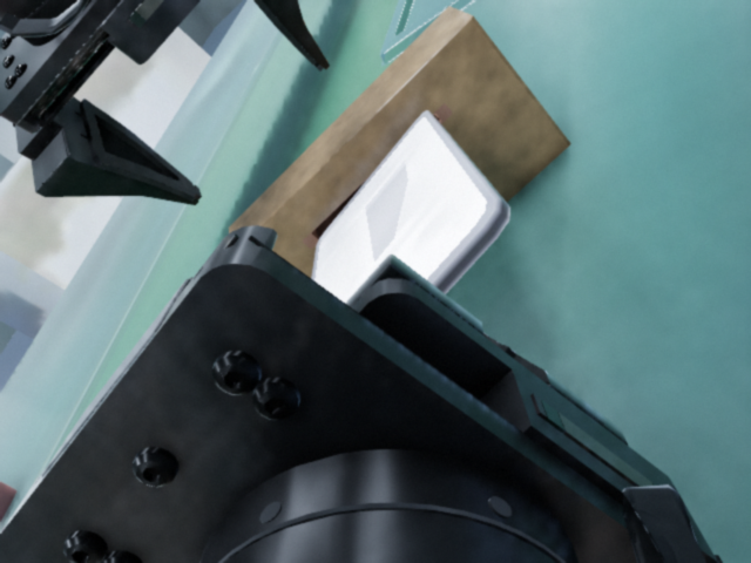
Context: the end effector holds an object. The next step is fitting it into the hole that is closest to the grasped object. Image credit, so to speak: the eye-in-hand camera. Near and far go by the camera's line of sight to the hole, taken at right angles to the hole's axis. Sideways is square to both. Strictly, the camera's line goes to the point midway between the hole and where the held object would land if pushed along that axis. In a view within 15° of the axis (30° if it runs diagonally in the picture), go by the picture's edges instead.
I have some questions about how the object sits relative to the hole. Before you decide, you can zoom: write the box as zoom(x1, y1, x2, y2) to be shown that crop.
zoom(210, 10, 530, 330)
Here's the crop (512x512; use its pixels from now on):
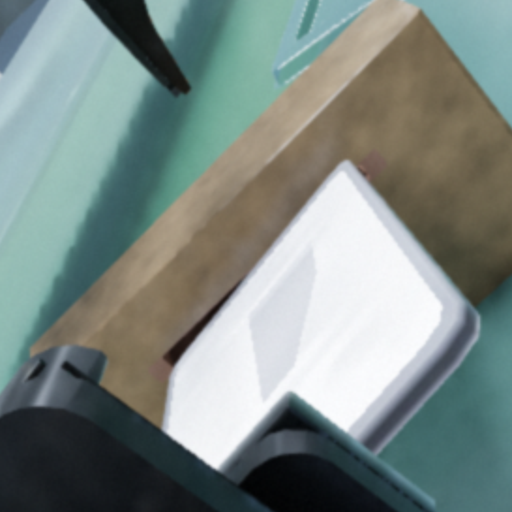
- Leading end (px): (260, 270)
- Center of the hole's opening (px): (264, 269)
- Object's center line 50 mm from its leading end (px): (266, 314)
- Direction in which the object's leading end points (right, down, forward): [-0.03, -0.37, 0.93]
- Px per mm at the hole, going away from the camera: 2.9
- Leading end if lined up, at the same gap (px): (270, 279)
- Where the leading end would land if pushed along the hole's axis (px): (255, 260)
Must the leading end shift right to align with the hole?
Yes
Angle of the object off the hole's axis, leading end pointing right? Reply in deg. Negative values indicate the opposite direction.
5.4
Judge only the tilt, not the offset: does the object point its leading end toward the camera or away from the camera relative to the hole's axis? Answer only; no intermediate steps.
Away
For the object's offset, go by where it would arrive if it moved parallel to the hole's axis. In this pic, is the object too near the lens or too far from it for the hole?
Too near
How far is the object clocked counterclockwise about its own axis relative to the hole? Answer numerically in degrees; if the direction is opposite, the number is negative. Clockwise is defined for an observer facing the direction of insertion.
7.3
